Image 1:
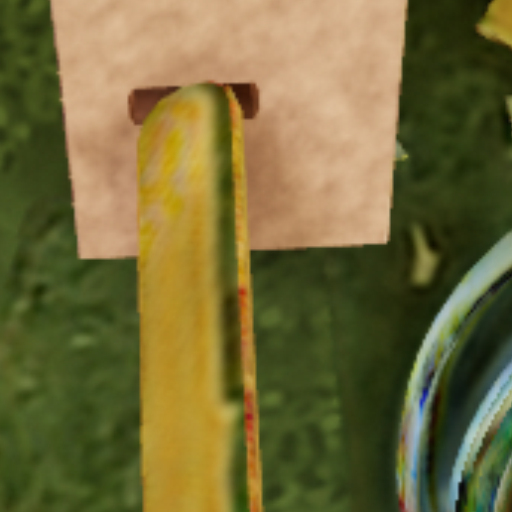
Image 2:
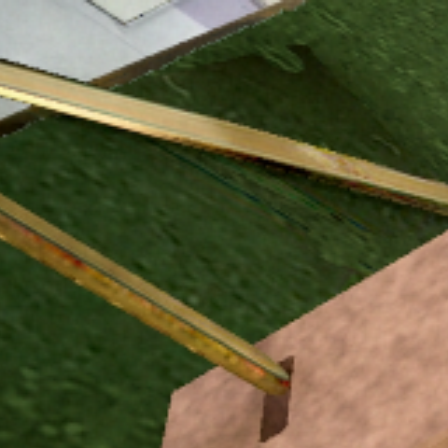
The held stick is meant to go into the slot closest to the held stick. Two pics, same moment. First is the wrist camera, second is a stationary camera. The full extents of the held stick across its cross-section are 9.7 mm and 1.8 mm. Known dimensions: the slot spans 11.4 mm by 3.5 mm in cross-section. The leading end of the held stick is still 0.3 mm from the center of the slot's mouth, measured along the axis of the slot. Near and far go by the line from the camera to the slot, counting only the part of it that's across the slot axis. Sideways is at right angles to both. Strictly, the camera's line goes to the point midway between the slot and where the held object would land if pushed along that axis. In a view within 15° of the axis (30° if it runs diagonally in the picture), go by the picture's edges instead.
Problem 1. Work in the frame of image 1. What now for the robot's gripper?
Tilt the held stick's rear end 13 deg to the near side, pivoting on its leading end. Turn it 27 deg clockwise, as seen from its rear end. Shift the held stick 1.5 mm to the far side. Then slide it straight in.
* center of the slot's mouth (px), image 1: (193, 103)
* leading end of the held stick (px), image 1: (187, 90)
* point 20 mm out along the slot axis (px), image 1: (204, 248)
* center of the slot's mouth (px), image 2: (277, 398)
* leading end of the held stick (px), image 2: (287, 385)
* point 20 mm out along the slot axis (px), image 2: (127, 267)
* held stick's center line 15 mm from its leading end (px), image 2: (154, 306)
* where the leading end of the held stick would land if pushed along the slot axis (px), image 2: (289, 387)
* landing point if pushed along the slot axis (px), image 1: (187, 88)
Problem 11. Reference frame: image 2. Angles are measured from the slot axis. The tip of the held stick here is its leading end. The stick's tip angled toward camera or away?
toward
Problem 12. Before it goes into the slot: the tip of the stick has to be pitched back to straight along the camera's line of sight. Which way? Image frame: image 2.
Away from the lens
